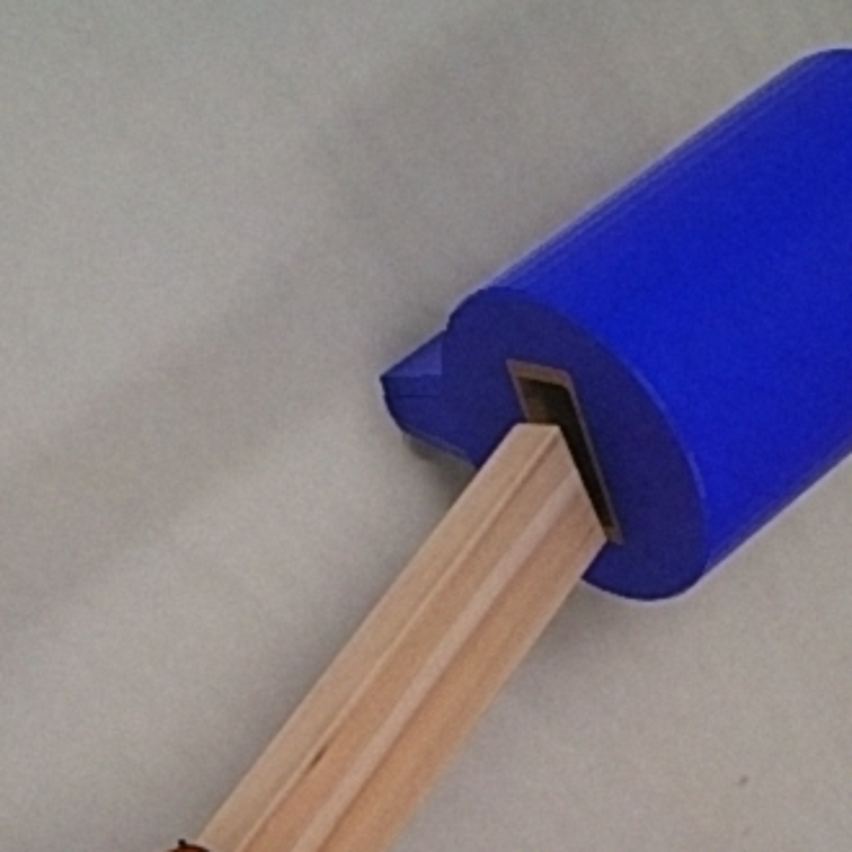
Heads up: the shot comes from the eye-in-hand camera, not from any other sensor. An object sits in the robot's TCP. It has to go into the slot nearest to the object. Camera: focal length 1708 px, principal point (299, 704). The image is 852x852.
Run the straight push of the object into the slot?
No. Tilt the object's back end 12.7° toward the top of the picture and 8.4° to the far side, pivoting on its leading end. Shift the object 2 mm toward the top of the picture and 2 mm to the far side. Then guide it straight in.
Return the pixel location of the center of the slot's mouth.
(565, 453)
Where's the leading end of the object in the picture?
(562, 481)
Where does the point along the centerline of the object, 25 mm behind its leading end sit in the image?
(450, 634)
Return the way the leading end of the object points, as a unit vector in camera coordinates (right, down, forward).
[0.55, -0.72, 0.43]
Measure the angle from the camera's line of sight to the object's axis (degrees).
53.3
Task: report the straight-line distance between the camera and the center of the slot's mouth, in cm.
20.3 cm
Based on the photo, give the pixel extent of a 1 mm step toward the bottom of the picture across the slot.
8.6
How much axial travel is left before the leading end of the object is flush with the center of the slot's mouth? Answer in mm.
4 mm
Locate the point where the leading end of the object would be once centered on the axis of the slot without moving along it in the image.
(542, 471)
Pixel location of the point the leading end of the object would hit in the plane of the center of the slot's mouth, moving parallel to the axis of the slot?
(586, 463)
